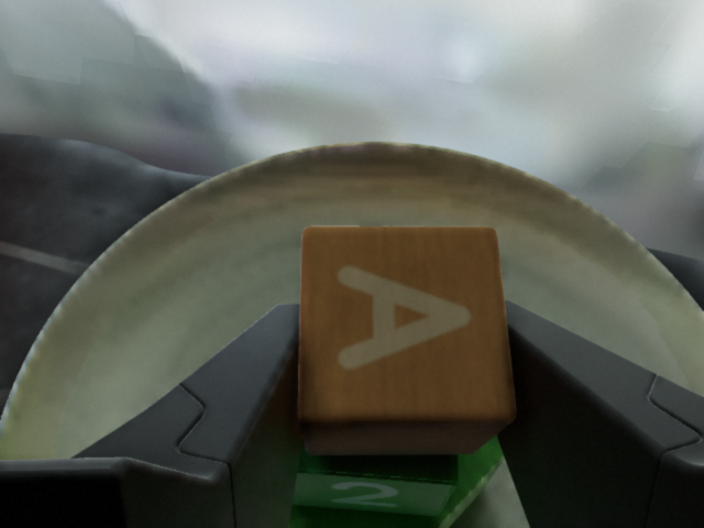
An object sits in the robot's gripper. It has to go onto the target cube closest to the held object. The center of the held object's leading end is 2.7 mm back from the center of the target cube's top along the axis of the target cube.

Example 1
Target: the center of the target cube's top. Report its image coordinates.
(371, 390)

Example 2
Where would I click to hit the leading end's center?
(388, 371)

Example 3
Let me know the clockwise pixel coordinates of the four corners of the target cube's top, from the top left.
(295, 307), (458, 318), (459, 486), (274, 471)

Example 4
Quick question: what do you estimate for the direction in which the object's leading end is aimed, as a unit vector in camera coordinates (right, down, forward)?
[-0.03, 0.41, 0.91]

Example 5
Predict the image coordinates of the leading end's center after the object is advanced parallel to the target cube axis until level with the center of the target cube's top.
(387, 377)

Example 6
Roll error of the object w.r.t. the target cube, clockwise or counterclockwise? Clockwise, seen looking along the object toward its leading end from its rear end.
counterclockwise

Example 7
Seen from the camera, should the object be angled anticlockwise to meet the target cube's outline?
No

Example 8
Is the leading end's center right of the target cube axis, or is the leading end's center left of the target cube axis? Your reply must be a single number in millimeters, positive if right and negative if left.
2.5

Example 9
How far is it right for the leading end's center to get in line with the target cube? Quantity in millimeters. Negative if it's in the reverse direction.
-2.5

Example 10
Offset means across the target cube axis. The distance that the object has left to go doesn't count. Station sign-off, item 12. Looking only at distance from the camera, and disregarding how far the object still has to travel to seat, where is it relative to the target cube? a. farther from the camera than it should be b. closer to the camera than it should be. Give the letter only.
a

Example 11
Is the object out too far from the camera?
Yes

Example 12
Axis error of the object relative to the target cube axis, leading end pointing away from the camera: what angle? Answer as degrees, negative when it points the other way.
6

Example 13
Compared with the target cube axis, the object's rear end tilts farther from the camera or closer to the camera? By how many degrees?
closer, 6 degrees

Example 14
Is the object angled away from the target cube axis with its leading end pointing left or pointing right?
left

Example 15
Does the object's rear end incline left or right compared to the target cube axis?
right
